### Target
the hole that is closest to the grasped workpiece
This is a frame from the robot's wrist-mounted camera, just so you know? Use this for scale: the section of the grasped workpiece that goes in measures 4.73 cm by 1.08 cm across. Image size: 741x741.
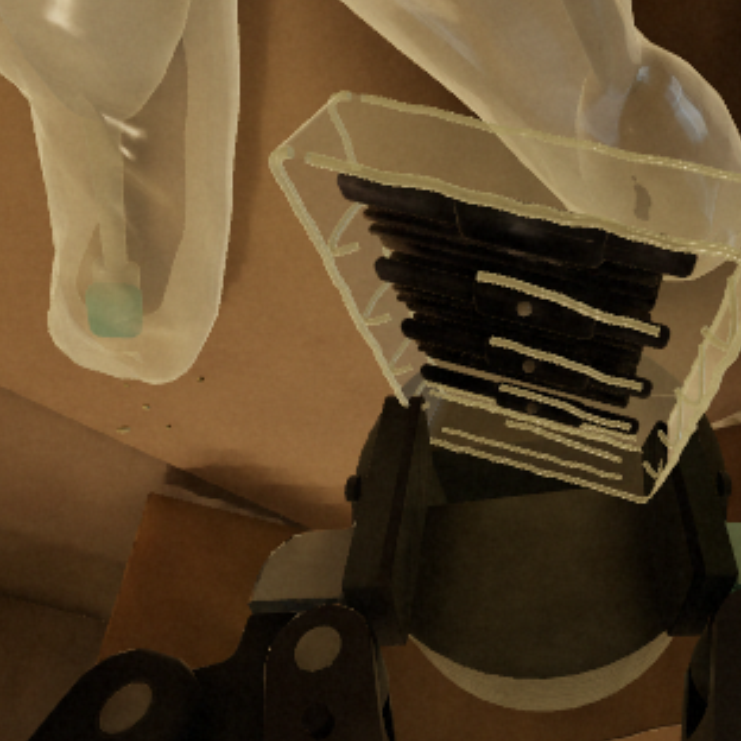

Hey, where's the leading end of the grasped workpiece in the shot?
(541, 449)

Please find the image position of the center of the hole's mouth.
(541, 466)

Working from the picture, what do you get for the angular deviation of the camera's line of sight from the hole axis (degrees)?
27 deg

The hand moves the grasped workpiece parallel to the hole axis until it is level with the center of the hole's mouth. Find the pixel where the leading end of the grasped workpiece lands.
(542, 466)

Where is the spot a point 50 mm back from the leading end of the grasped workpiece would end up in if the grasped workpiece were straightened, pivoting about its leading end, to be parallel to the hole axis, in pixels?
(528, 269)

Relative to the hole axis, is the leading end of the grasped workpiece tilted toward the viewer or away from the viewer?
Away

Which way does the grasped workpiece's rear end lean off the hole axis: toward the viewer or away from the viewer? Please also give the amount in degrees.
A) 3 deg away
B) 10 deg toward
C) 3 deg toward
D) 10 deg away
B

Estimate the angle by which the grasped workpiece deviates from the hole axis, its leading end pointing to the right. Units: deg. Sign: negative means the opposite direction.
0

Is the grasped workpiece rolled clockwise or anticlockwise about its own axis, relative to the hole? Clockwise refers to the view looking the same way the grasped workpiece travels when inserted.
Clockwise

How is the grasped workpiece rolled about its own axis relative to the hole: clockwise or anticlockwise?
Clockwise

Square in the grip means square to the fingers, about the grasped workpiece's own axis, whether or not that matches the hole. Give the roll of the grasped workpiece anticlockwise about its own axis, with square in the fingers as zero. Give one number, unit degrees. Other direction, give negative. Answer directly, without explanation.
-18

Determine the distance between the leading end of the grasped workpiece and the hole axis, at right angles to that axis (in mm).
0 mm
